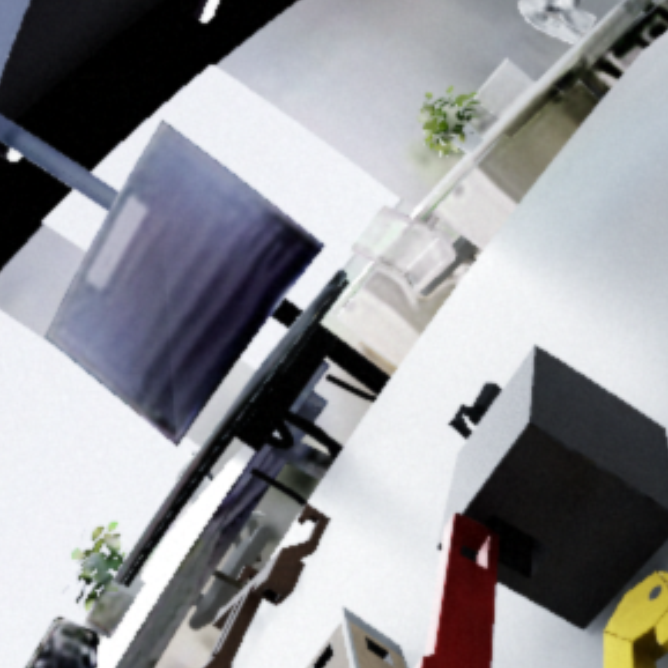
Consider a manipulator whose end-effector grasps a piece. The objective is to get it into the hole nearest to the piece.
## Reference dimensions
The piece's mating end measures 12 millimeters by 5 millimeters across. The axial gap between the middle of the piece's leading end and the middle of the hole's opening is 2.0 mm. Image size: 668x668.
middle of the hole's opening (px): (511, 547)
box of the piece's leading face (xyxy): [450, 508, 495, 537]
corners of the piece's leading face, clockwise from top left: (457, 508), (495, 527), (488, 537), (450, 518)
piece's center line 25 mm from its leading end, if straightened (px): (462, 585)
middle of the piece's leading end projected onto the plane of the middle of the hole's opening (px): (473, 518)
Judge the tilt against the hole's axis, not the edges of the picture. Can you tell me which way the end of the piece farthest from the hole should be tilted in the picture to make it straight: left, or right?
Left
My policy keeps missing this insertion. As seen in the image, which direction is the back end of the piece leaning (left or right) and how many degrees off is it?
Right, 2 degrees
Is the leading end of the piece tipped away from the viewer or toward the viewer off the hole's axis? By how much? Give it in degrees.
2° away
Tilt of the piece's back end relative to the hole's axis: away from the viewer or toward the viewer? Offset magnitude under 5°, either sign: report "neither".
neither
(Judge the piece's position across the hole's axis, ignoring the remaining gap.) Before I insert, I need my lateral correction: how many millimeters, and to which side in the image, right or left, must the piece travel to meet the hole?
10 mm, right
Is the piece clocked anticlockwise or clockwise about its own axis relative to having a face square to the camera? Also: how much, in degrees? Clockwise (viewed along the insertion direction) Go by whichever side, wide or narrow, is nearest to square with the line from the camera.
23° clockwise
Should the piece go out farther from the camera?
Yes
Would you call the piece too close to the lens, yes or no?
Yes
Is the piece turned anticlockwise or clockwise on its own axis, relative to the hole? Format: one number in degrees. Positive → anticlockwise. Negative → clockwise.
3
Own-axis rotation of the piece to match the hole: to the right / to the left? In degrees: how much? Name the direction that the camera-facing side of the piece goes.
3° right
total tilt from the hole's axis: 2°
